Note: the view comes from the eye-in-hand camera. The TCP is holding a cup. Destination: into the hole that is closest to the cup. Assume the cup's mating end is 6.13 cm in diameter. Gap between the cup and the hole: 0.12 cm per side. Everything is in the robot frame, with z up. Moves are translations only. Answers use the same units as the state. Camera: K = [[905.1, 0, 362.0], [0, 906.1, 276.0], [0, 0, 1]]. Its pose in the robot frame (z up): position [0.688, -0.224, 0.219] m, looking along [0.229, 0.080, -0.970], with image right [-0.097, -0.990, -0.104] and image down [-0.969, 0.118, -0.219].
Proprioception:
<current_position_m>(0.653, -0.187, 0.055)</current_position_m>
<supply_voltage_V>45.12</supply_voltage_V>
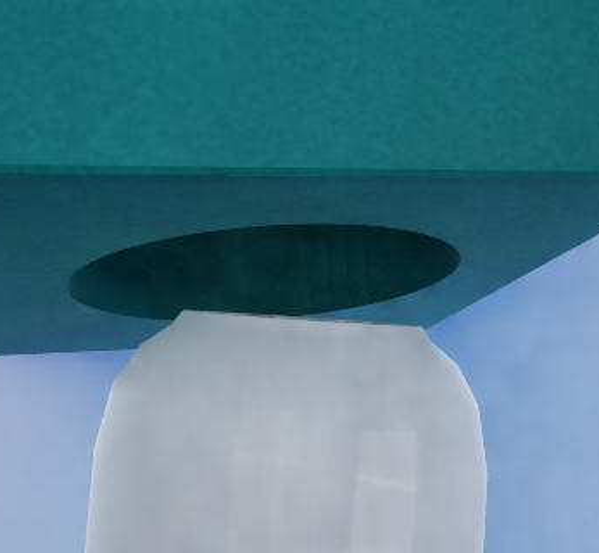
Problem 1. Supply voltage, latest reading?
45.12 V
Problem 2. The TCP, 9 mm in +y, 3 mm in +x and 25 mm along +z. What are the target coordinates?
(0.656, -0.178, 0.080)
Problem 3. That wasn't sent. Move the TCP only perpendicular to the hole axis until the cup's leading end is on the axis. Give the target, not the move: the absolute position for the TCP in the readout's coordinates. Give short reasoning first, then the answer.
Now at (0.653, -0.187, 0.055)
Move by (0.000, 0.006, -0.003)
x: 0.653 + 0.000 = 0.653
y: -0.187 + 0.006 = -0.181
z: 0.055 - 0.003 = 0.052
Answer: (0.653, -0.181, 0.052)
